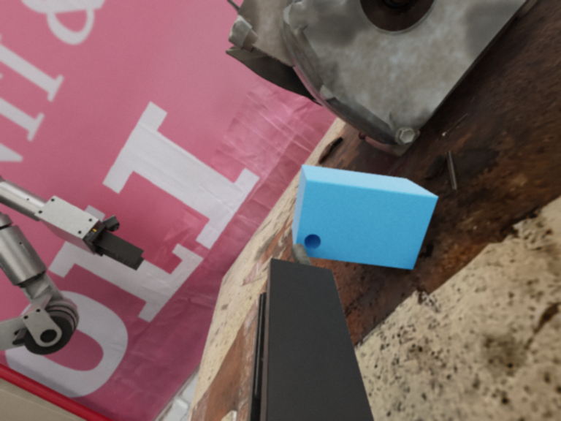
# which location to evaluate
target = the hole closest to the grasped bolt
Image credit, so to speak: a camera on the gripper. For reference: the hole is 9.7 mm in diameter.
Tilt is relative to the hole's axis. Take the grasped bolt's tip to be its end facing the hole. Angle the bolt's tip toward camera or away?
away
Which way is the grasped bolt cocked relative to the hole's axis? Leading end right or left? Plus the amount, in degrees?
10 deg left
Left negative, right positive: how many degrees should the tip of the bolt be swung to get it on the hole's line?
10°
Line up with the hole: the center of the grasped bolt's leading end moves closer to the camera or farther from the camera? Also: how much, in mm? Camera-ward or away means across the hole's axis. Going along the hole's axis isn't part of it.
0.5 mm closer
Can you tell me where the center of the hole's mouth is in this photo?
(312, 241)
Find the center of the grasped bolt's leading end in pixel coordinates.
(297, 248)
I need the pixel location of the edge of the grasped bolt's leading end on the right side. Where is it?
(303, 246)
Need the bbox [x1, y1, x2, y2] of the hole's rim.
[304, 234, 320, 249]
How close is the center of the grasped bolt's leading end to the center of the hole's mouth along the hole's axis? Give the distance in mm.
4.9 mm
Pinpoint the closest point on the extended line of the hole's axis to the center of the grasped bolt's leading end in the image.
(313, 245)
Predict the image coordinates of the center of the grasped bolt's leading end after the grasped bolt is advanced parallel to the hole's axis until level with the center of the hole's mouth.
(297, 244)
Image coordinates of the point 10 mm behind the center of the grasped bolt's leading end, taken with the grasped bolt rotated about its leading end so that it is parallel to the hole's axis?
(298, 257)
